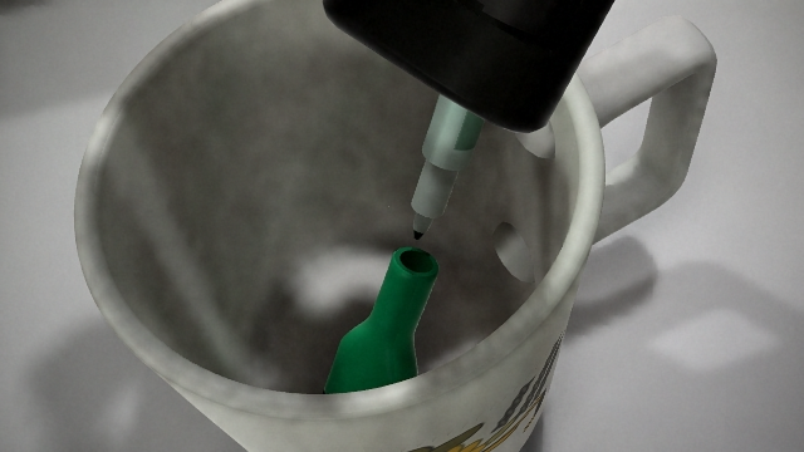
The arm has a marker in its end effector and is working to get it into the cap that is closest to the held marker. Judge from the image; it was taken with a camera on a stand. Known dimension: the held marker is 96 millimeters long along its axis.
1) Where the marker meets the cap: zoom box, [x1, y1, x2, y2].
[320, 90, 530, 300]
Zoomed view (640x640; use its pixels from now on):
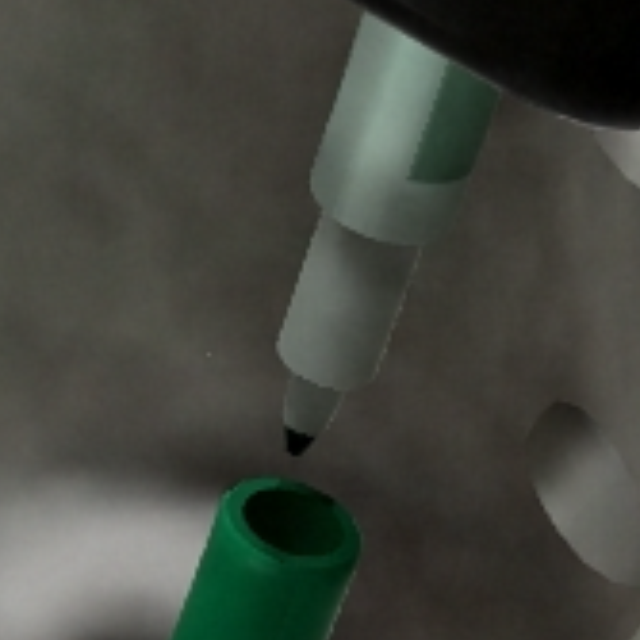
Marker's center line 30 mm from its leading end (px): [421, 91]
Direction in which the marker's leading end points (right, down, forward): [-0.26, 0.77, 0.57]
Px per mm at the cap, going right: 14.8
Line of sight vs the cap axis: 55 degrees
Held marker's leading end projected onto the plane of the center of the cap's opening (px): [280, 486]
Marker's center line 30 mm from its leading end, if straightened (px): [429, 89]
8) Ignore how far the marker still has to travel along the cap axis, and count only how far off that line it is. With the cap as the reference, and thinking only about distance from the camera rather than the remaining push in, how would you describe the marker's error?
Further from the camera than the target
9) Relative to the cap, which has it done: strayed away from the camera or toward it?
away
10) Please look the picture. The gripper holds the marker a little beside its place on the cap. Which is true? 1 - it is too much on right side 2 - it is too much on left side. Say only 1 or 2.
2
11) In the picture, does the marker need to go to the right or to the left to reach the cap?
It needs to go to the right.
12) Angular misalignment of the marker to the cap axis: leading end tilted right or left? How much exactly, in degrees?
Right, 1 degree
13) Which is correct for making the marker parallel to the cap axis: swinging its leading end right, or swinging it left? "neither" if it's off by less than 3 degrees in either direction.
neither
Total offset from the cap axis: 3.9 mm
